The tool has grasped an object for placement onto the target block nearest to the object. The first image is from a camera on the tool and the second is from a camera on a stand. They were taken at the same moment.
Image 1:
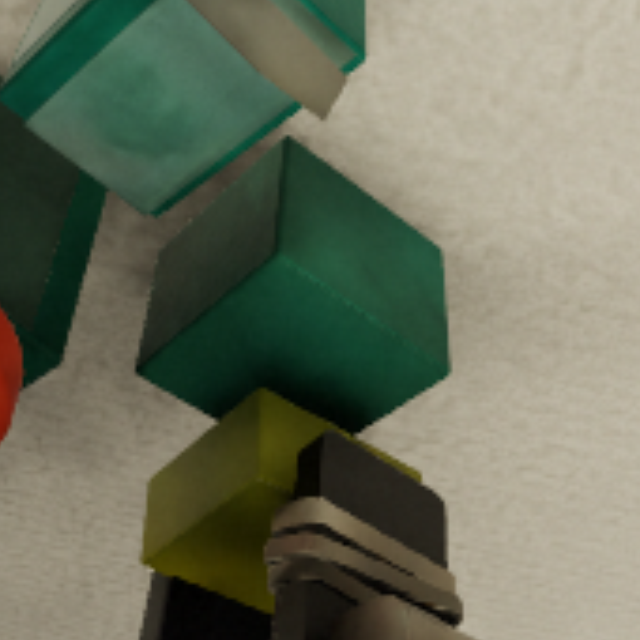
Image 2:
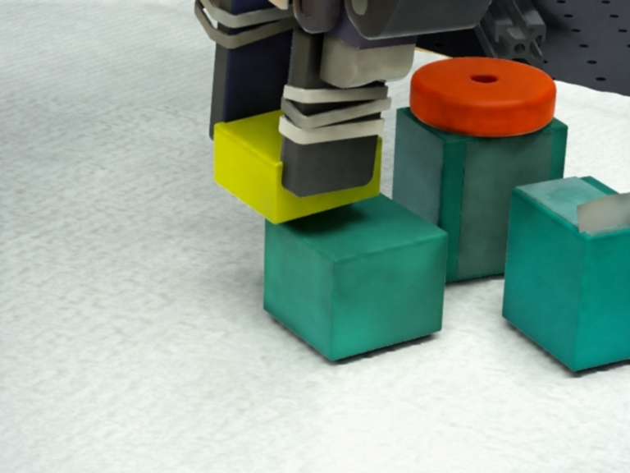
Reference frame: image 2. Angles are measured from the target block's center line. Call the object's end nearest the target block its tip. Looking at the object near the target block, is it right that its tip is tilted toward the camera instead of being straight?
No
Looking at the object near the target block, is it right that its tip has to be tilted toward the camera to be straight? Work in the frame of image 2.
Yes
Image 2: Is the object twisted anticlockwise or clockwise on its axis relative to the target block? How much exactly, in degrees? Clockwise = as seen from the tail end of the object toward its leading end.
2° anticlockwise
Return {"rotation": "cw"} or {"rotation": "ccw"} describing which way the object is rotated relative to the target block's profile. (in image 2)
{"rotation": "ccw"}
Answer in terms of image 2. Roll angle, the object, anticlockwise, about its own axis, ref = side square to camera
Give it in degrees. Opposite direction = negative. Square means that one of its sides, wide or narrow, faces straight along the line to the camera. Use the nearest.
34
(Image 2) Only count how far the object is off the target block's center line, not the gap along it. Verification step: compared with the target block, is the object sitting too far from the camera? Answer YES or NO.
YES
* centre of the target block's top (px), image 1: [290, 375]
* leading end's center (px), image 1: [284, 474]
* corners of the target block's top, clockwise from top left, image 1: [130, 374], [276, 253], [455, 375], [302, 472]
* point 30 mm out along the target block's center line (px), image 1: [277, 566]
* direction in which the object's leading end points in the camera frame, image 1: [0.03, -0.74, 0.68]
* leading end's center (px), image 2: [296, 189]
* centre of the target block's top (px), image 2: [355, 221]
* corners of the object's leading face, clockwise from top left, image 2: [212, 181], [317, 154], [381, 196], [273, 225]
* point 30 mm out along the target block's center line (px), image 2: [361, 99]
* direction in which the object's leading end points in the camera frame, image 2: [-0.03, 0.89, 0.46]
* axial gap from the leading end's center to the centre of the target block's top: 5.9 mm
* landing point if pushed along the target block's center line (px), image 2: [295, 212]
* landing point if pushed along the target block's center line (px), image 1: [286, 442]
